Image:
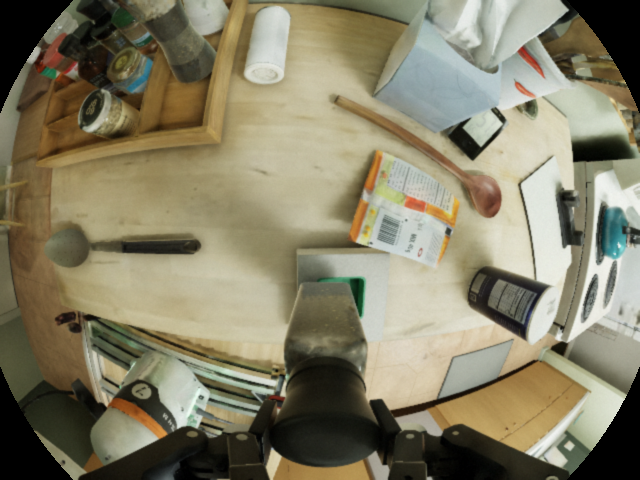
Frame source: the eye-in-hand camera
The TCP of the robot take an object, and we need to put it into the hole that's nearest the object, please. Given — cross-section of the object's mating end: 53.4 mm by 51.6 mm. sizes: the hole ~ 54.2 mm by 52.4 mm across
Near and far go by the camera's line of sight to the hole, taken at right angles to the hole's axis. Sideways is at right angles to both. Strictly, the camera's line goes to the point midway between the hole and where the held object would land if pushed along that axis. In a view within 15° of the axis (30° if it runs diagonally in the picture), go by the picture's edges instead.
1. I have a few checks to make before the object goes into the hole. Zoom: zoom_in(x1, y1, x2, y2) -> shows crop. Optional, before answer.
zoom_in(210, 210, 480, 480)
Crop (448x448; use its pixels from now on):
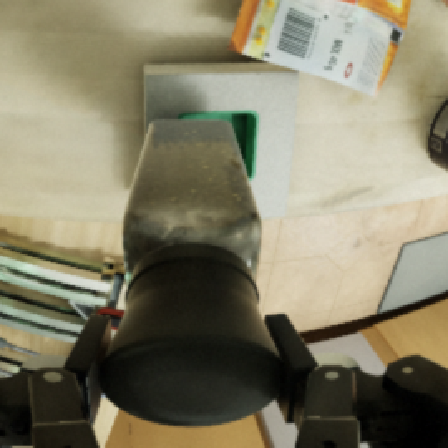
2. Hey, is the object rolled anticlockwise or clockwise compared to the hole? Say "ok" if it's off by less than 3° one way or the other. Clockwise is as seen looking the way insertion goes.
ok
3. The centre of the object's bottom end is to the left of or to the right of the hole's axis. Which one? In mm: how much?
Left, 18.3 mm
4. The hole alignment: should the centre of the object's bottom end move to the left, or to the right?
Right
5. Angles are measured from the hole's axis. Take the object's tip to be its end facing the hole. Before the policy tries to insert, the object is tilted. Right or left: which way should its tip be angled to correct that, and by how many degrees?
Left, 8 degrees
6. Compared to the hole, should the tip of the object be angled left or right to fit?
Left.
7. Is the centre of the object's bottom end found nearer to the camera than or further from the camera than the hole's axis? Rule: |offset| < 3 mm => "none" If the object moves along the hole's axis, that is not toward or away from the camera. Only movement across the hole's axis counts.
Nearer
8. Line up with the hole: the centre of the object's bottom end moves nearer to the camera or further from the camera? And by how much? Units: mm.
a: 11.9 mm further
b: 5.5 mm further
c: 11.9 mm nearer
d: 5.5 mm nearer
a
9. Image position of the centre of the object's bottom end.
(190, 155)
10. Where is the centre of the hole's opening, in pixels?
(217, 149)
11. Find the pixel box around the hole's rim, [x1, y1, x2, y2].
[178, 112, 256, 184]
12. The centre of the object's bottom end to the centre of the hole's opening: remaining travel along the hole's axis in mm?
Unclear from this far: about 3 to 32 mm. A closer look would help.
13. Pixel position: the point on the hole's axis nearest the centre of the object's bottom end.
(222, 158)
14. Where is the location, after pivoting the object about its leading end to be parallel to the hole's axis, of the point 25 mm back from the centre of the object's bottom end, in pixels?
(196, 171)
